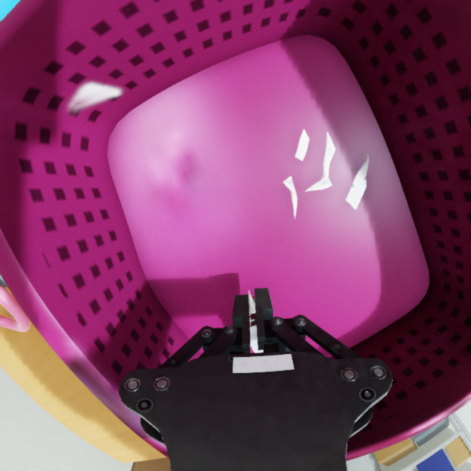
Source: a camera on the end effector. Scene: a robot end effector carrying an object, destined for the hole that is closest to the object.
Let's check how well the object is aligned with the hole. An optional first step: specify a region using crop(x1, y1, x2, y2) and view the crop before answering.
crop(200, 250, 300, 350)
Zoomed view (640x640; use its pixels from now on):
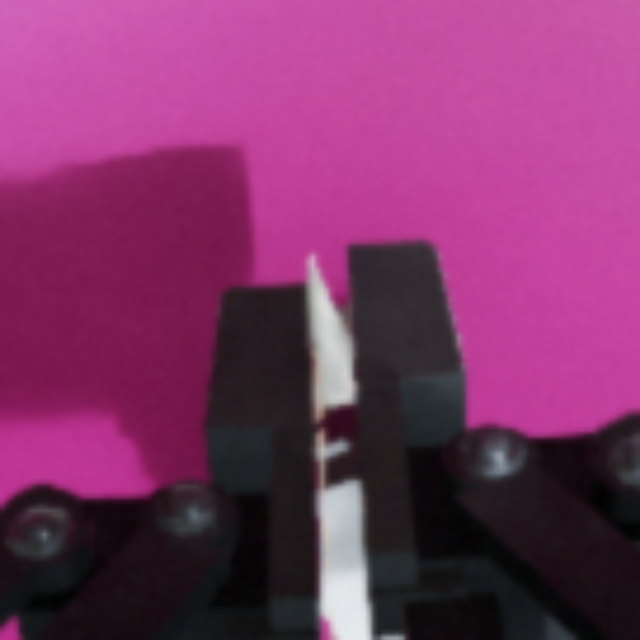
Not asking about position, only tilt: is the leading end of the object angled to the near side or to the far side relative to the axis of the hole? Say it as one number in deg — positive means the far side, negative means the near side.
+8
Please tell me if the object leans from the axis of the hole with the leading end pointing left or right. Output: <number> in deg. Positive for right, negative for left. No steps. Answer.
-13
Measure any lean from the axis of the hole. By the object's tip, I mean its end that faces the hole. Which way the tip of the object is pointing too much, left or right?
It points too much to the left.
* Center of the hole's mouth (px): [325, 452]
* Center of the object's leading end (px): [337, 405]
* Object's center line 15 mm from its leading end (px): [313, 262]
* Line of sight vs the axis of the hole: 57°
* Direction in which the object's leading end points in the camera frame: [0.17, 0.93, 0.32]
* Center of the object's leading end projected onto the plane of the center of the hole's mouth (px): [359, 449]
